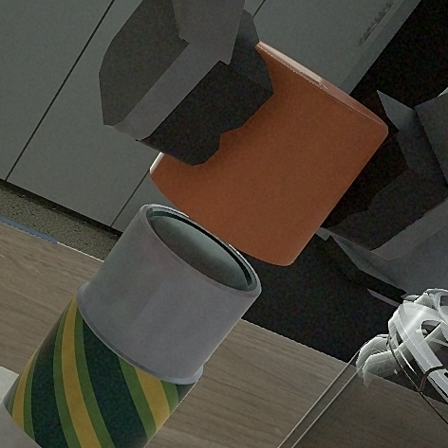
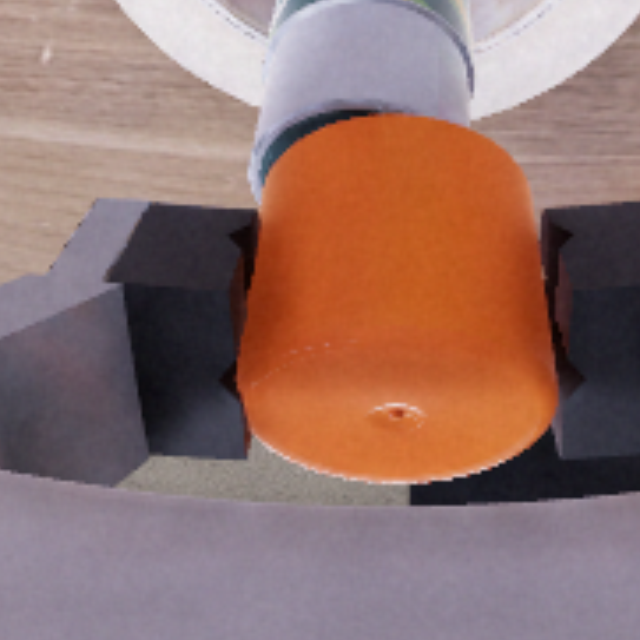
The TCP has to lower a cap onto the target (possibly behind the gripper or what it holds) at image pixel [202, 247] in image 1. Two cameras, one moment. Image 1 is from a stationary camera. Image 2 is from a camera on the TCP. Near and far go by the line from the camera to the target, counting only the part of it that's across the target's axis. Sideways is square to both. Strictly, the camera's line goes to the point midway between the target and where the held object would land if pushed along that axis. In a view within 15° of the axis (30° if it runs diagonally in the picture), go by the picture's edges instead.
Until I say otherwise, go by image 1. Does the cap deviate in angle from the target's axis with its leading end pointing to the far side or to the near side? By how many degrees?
near side, 1°

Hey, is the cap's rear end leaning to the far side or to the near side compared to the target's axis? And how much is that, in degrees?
far side, 1°

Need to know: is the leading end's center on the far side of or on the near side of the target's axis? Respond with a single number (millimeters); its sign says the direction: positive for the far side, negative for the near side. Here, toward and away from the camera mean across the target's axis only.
-6.0

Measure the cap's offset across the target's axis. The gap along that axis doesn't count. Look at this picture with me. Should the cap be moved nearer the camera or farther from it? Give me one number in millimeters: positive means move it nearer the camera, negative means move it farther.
-6.0 mm

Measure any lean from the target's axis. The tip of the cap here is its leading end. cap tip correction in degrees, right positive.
-2

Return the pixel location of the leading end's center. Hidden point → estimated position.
(221, 213)

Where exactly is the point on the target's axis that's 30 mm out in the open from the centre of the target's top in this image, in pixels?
(314, 95)

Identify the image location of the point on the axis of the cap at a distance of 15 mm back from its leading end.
(277, 132)

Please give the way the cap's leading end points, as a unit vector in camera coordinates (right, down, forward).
[-0.50, 0.78, 0.38]

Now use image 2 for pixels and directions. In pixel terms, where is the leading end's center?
(396, 211)

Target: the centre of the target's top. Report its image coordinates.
(361, 186)

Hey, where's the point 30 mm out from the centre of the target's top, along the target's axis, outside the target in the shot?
(345, 417)

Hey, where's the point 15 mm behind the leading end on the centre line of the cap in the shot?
(396, 332)

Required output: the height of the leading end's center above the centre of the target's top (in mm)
8.2 mm

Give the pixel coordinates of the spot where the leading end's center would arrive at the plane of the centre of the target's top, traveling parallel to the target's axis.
(398, 156)

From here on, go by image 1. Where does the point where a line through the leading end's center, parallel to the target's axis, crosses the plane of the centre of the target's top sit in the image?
(191, 253)
